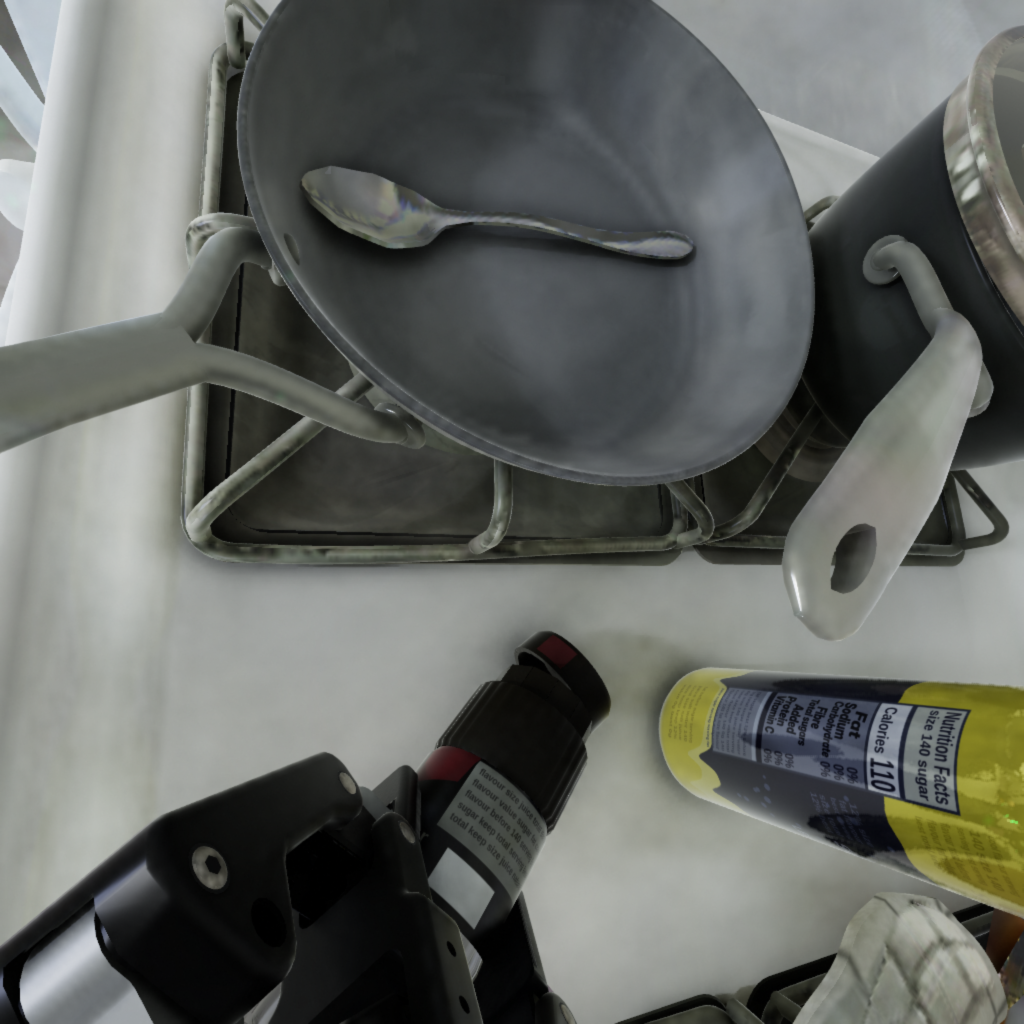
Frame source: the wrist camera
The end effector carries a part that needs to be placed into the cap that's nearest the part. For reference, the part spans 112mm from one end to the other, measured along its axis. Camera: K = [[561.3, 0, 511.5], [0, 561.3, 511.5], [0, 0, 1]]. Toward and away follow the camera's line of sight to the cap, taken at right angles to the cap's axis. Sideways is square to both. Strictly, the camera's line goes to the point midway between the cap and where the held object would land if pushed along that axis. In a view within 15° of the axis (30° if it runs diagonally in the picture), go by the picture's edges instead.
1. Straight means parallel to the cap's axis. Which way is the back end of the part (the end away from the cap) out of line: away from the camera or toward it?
Toward it

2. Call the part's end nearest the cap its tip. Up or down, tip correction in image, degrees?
Down 13°

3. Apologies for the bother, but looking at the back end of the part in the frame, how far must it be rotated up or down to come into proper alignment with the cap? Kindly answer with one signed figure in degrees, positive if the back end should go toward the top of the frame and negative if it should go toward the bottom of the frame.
+13°

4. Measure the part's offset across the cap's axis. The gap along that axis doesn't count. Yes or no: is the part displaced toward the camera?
Yes

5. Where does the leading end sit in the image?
(545, 702)

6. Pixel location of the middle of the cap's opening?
(550, 691)

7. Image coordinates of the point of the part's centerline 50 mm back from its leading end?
(459, 838)

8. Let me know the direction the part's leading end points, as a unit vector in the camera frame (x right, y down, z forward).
[0.52, -0.55, 0.65]

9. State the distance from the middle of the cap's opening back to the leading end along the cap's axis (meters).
0.0099 m

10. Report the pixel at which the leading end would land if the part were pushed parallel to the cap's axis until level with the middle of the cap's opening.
(565, 683)
